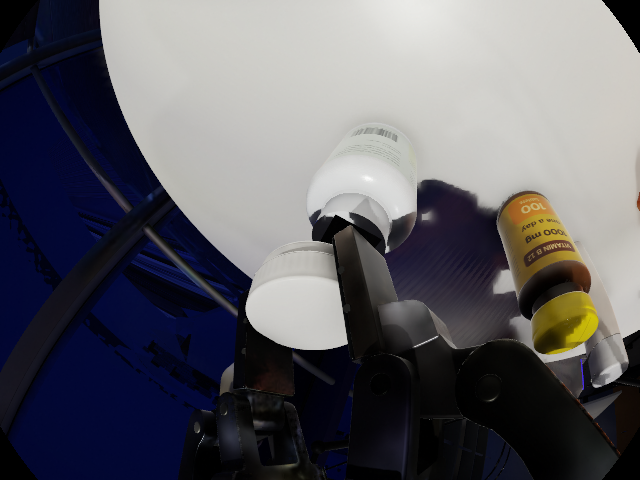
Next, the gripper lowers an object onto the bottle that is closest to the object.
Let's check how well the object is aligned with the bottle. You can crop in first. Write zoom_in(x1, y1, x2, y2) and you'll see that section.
zoom_in(230, 130, 460, 360)
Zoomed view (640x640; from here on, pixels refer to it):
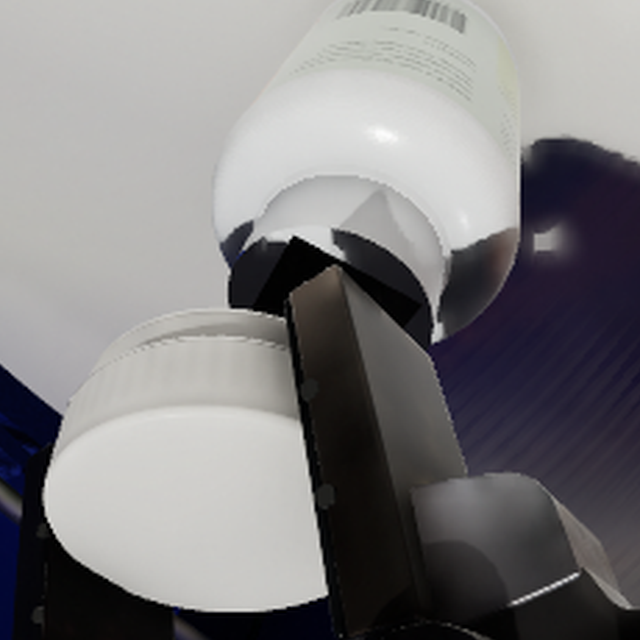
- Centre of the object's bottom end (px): (226, 421)
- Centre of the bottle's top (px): (327, 315)
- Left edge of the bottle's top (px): (228, 275)
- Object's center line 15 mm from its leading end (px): (218, 519)
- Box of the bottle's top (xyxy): [228, 225, 434, 389]
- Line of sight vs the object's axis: 47 degrees
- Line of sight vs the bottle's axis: 43 degrees

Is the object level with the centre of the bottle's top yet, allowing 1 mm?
No
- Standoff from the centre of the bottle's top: 0.0252 m
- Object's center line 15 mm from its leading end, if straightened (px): (181, 518)
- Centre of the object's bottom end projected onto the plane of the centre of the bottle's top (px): (282, 296)

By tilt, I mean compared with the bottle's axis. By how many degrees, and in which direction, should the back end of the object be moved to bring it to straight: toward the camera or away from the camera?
8°, away from the camera

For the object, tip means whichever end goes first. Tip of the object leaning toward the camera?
No

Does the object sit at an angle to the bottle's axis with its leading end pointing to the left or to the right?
Left

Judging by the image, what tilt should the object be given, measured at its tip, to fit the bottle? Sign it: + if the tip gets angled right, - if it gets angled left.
15°

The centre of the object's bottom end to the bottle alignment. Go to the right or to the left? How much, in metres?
Right, 0.0073 m

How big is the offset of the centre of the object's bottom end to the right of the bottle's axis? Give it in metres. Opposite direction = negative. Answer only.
-0.0073
